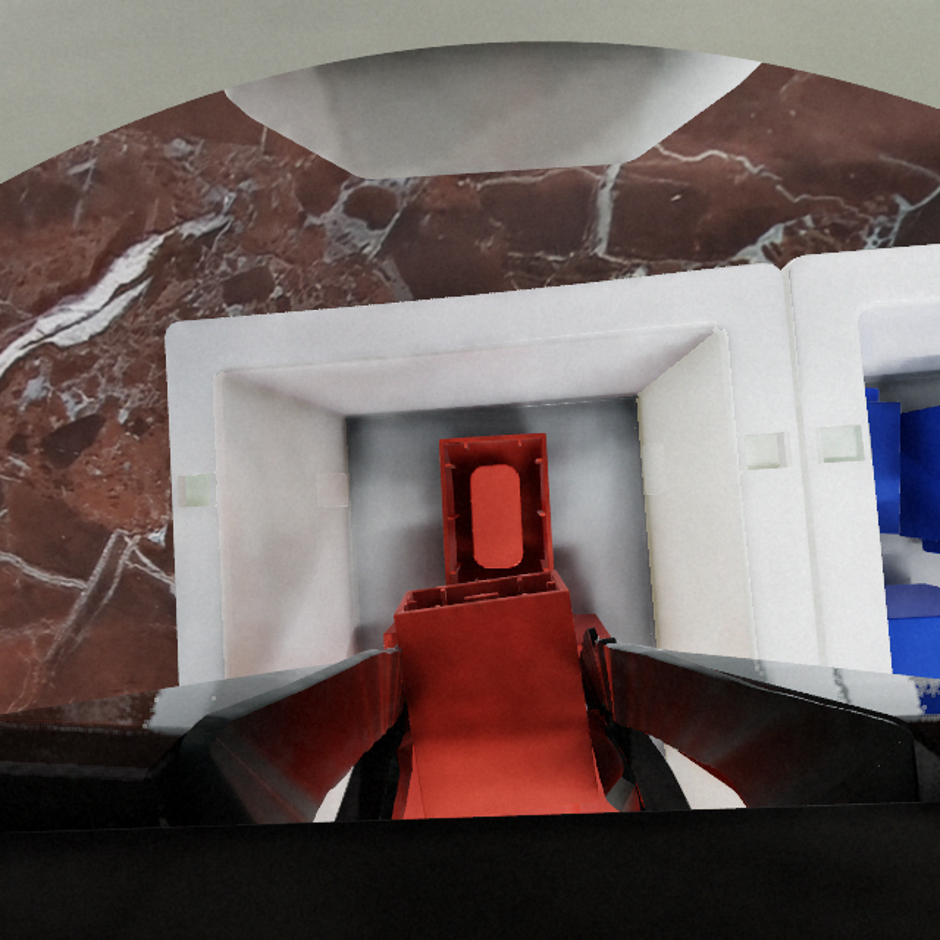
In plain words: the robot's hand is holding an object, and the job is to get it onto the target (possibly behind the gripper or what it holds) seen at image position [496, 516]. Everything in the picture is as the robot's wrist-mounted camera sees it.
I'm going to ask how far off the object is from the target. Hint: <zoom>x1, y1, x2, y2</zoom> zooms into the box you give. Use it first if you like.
<zoom>220, 380, 780, 940</zoom>
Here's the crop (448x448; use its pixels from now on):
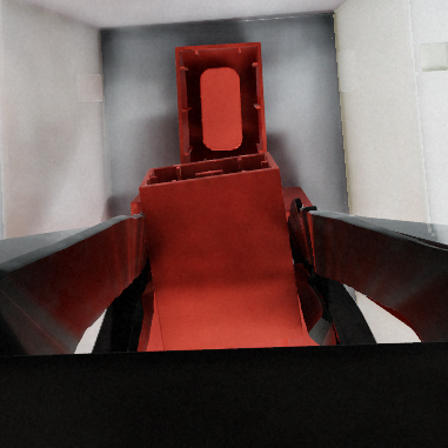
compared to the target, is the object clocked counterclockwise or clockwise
counterclockwise
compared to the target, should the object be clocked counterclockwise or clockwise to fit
clockwise
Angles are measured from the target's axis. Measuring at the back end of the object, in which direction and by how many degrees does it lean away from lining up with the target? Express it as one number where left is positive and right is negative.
-4°
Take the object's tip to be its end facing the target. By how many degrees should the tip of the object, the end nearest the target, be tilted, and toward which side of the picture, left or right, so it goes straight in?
4° to the right
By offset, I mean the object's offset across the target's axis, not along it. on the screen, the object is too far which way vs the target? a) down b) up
a
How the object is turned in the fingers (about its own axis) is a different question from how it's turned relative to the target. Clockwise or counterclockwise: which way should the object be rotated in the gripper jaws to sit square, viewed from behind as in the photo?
Clockwise
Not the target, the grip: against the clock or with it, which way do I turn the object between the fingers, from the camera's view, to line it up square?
with
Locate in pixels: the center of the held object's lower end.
x=219, y=231
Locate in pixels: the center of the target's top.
x=220, y=109
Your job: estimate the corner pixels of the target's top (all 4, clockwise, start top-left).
x=174, y=46, x=261, y=41, x=268, y=174, x=180, y=176
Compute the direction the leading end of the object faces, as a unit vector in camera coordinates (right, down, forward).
[0.03, -0.03, 1.00]
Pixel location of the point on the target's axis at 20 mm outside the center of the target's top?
x=218, y=112
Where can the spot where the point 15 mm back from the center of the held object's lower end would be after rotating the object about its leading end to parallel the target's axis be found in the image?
x=216, y=256
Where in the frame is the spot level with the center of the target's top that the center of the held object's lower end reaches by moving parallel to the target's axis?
x=223, y=191
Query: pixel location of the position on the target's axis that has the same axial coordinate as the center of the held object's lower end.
x=215, y=117
